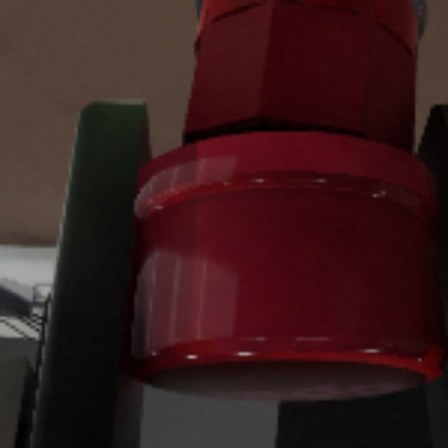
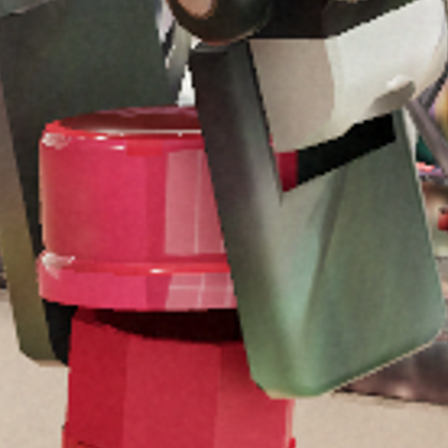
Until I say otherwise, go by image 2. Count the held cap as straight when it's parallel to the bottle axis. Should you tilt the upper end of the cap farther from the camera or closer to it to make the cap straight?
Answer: closer
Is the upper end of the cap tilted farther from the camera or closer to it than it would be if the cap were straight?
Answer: farther
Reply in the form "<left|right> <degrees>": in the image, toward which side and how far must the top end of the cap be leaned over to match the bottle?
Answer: right 5
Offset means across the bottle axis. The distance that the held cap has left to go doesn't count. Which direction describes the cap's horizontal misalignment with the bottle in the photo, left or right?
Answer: Left
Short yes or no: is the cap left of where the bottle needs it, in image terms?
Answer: Yes
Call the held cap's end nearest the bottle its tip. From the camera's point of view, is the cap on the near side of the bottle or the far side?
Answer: The near side.
